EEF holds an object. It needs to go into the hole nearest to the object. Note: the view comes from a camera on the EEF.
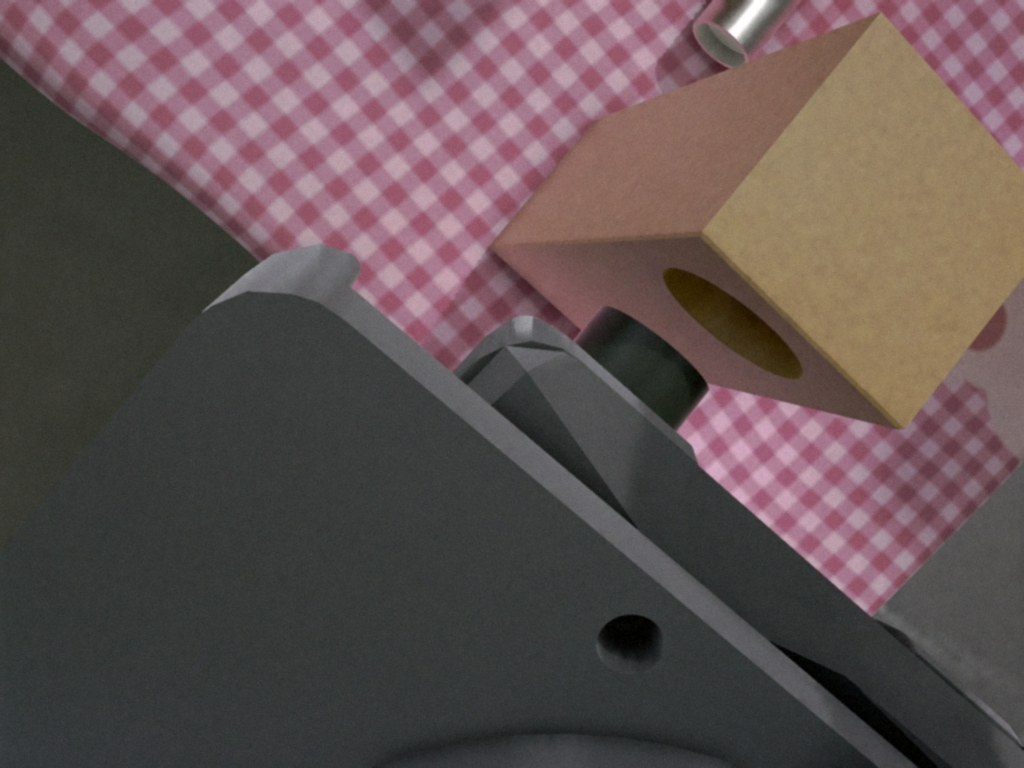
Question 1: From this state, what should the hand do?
Move the object 6.8 mm right and 1.9 mm toward the camera. Then push it straight in.
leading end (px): (653, 349)
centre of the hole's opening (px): (731, 324)
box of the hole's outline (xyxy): [662, 267, 802, 378]
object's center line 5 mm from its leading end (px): (633, 374)
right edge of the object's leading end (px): (707, 392)
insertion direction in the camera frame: [0.63, -0.77, 0.09]
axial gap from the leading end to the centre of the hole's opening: 10.2 mm
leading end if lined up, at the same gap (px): (689, 375)
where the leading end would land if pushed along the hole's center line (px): (694, 299)
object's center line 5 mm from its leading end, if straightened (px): (633, 374)
